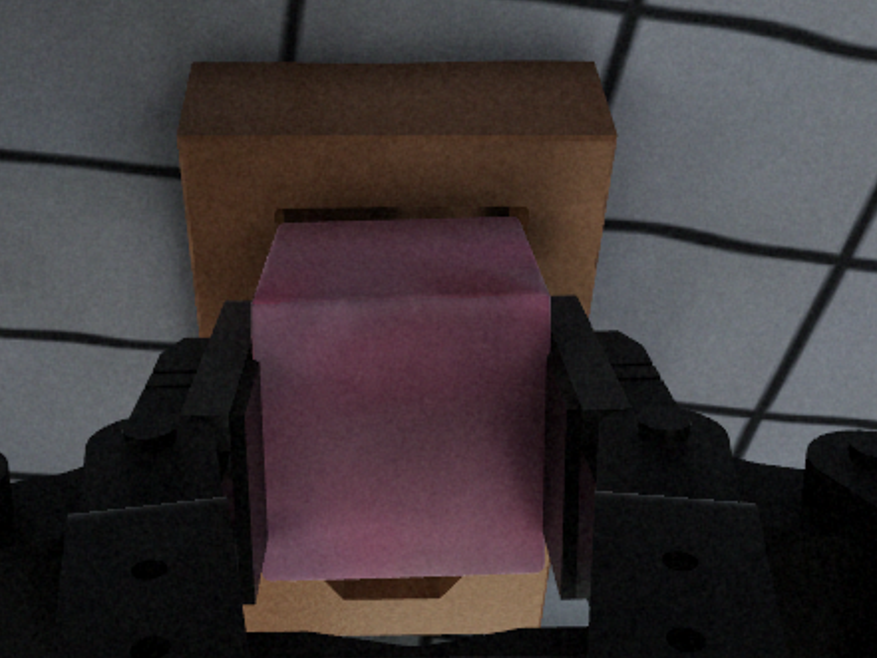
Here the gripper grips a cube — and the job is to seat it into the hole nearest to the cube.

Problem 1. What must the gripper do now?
Tilt the cube's rear end 22° further from the camera, pivoting on its leading end. Shift the cube 1.7 mm further from the camera. Then guide it straight in.
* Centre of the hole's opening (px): (398, 308)
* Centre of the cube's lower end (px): (400, 338)
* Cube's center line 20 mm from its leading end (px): (403, 394)
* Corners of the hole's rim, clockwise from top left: (272, 207), (530, 206), (509, 396), (283, 398)
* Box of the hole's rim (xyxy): [272, 206, 530, 398]
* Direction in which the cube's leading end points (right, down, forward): [-0.01, -0.28, 0.96]
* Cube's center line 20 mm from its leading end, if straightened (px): (405, 444)
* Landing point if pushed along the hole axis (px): (398, 299)
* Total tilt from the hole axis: 22°
